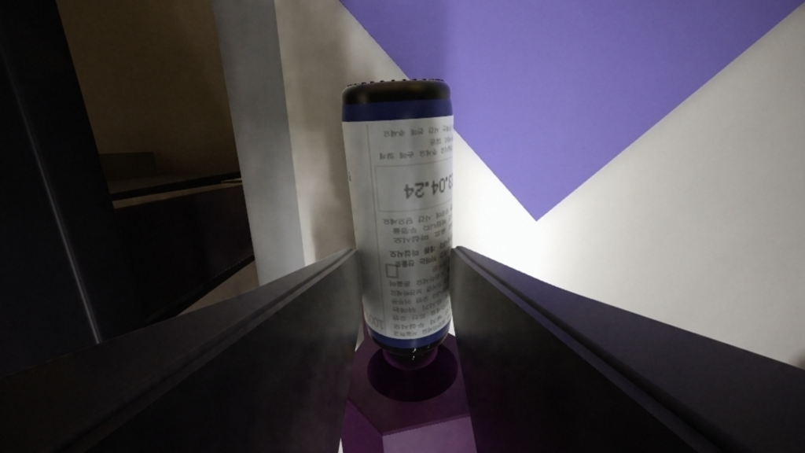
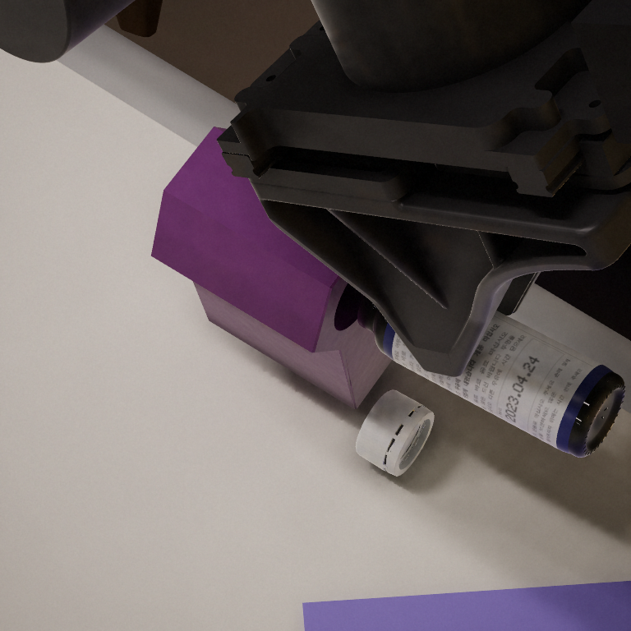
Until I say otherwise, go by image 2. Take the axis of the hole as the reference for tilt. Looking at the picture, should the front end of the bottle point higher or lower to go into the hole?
higher
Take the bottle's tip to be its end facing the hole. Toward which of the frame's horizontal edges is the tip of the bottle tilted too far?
Toward the bottom edge
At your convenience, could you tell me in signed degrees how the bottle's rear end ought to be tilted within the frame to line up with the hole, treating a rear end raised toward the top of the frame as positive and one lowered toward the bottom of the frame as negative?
-3°
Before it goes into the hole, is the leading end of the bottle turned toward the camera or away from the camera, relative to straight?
away
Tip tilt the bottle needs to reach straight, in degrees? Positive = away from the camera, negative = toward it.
-6°
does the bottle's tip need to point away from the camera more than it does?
no
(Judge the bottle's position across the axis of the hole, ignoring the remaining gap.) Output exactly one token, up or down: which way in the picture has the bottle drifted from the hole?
down
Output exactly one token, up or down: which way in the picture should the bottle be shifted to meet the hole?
up
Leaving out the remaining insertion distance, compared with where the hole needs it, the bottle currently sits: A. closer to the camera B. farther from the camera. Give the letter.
B
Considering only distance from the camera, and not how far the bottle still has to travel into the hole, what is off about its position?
It is too far from the camera
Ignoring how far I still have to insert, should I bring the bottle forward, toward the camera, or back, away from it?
I should bring it forward.
